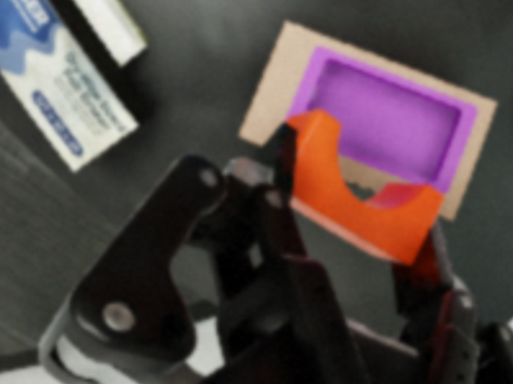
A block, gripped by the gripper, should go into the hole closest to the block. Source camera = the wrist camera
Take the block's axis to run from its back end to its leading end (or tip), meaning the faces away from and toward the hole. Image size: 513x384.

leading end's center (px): (332, 188)
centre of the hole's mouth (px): (381, 119)
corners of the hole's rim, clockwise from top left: (327, 56), (463, 109), (435, 182), (297, 128)
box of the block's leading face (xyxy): [249, 114, 404, 255]
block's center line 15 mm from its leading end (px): (350, 190)
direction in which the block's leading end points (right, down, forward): [-0.36, 0.18, 0.92]
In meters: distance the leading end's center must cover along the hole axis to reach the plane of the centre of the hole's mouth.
Hard to tell when looking along the axis: about 0.0060 to 0.0290 m. A side view would help.
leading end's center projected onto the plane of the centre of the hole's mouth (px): (334, 183)
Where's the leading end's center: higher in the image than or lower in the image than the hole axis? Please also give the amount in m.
0.0279 m lower
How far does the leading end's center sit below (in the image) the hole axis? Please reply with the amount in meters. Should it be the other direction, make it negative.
0.0279
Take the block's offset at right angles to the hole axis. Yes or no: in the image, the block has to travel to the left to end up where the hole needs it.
No
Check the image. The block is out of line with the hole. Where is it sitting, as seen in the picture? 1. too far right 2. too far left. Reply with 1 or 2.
2
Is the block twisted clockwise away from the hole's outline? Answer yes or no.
Yes
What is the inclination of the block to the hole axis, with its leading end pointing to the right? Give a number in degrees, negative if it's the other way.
-27
